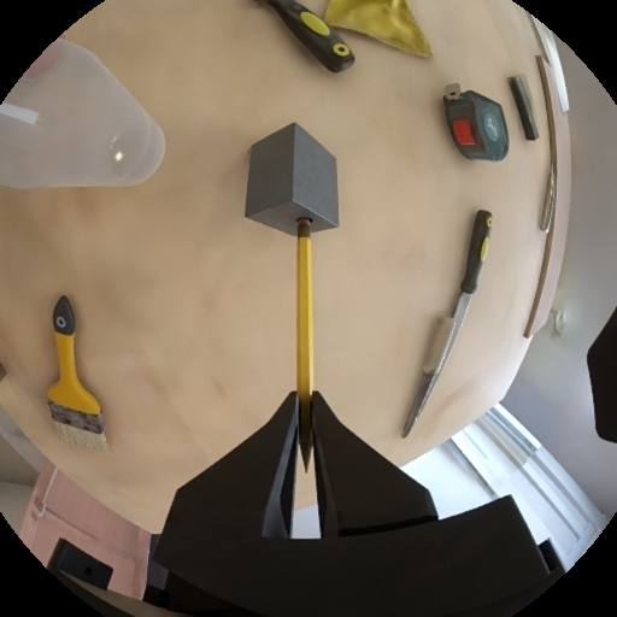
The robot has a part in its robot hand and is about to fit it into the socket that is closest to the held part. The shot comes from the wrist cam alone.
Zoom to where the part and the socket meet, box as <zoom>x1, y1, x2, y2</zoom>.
<zoom>250, 160, 380, 290</zoom>
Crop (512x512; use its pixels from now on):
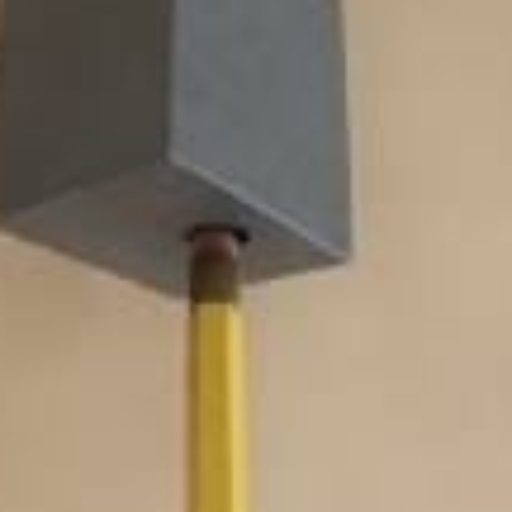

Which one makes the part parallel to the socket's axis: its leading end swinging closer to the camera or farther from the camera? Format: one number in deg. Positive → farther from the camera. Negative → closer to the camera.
-18

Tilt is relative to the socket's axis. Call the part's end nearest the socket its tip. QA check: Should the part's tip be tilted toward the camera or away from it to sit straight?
The tip should be tilted 18° toward the camera.
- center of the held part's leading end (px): [213, 241]
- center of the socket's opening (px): [216, 237]
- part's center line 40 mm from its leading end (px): [215, 477]
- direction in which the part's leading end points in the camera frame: [-0.01, -0.94, 0.34]
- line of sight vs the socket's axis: 68°
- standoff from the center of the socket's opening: 1.1 mm
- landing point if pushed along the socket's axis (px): [213, 235]
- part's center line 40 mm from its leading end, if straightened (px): [212, 503]
